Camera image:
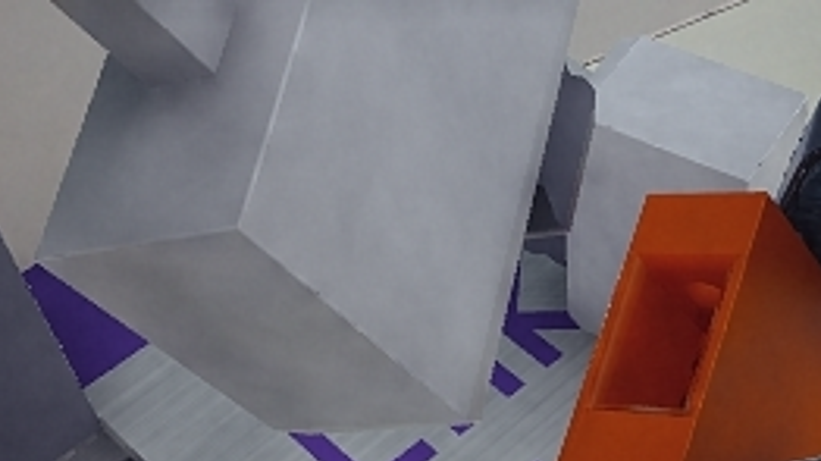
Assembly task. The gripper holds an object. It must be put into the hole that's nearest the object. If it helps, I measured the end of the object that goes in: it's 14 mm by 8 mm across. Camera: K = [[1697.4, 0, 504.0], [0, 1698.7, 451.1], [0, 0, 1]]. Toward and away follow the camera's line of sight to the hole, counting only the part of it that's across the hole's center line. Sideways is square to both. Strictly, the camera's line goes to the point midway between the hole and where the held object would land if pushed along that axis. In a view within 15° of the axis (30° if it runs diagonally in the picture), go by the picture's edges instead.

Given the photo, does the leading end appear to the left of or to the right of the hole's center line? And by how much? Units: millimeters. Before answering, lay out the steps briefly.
Leading end at (558, 182), hole at (661, 331)
Gap along the axis ≈ 24.1 mm
Pushed straight in, it lands at (683, 316)
Its miss has a component of 25.8 px right
Scale that way ≈ 10.42 px/mm
Offset = 25.8 / 10.42 = 2.5 mm
Answer: 2.5 mm right
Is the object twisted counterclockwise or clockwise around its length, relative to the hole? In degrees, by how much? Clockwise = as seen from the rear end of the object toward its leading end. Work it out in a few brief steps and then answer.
Across its leading end, its midline runs from (526, 187) to (590, 177)
Matched to the hole, that would run from (527, 183) to (589, 181)
So it's rolled about 7° counterclockwise
Answer: 7° counterclockwise
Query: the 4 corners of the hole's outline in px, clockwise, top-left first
(640, 259), (730, 259), (684, 409), (594, 403)
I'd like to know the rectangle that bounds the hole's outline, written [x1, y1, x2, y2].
[594, 259, 730, 409]
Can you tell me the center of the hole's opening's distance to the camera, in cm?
16.6 cm
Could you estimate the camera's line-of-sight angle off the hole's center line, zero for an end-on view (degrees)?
41
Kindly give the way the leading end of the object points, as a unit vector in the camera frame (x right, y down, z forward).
[0.52, 0.43, 0.74]
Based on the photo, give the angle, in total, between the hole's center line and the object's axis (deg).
1
